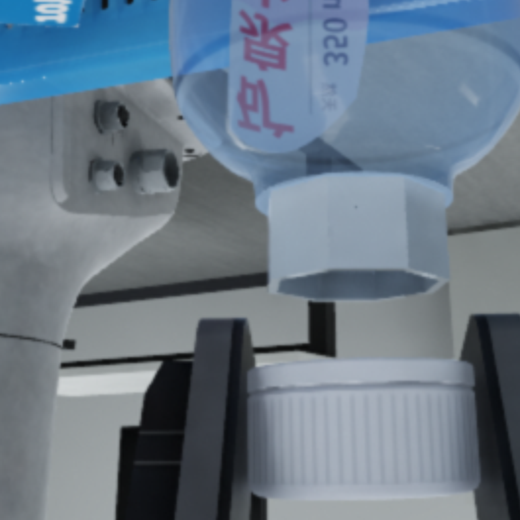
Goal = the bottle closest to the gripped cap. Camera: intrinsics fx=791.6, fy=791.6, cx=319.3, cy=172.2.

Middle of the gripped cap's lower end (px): (359, 368)
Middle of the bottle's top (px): (356, 286)
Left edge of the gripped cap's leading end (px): (248, 371)
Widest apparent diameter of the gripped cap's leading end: 226 px
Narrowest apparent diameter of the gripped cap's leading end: 20 px
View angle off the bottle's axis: 79 degrees
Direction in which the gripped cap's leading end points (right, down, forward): [-0.02, -0.95, 0.32]
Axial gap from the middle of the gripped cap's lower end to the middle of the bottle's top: 11.4 mm
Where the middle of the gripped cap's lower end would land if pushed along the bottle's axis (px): (356, 291)
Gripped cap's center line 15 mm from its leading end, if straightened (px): (363, 477)
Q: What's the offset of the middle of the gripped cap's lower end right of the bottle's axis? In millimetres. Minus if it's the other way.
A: 0.0
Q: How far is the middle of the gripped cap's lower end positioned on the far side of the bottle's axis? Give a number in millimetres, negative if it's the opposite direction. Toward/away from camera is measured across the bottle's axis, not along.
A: 4.0
